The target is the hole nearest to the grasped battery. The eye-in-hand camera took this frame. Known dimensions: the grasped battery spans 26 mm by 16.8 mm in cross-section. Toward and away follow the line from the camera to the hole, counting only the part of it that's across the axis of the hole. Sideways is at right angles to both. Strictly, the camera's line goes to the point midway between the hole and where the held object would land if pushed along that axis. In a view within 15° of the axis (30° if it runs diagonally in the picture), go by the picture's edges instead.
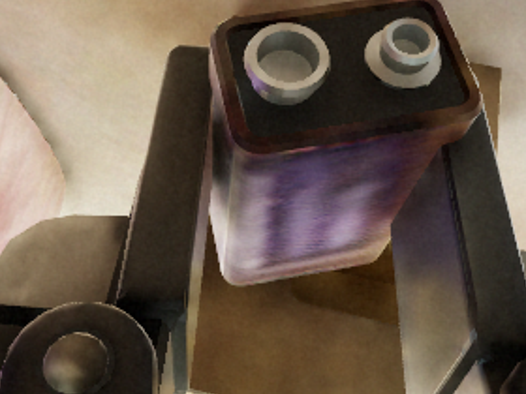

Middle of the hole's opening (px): (370, 269)
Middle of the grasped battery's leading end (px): (293, 227)
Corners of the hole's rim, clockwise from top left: (305, 208), (450, 241), (442, 336), (287, 299)
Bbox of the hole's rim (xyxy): [287, 208, 450, 336]
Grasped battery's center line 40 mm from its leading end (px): (336, 91)
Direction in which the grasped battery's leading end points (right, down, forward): [-0.01, 0.45, 0.89]
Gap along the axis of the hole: 13.9 mm
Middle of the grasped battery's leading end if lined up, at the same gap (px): (389, 241)
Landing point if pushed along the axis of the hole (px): (284, 256)
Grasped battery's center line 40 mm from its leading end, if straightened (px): (335, 87)
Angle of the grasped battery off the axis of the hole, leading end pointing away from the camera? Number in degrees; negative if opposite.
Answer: 1
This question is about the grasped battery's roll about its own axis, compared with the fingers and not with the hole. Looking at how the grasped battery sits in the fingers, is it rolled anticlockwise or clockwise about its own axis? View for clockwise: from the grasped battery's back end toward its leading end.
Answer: Anticlockwise
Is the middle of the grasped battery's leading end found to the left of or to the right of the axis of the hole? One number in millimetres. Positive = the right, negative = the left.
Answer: -14.8
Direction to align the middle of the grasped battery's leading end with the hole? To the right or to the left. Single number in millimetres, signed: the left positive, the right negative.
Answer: -14.8
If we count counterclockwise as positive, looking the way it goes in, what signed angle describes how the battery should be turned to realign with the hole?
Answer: -25°
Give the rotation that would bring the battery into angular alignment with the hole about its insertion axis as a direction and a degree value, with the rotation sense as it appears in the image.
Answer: clockwise 25 deg
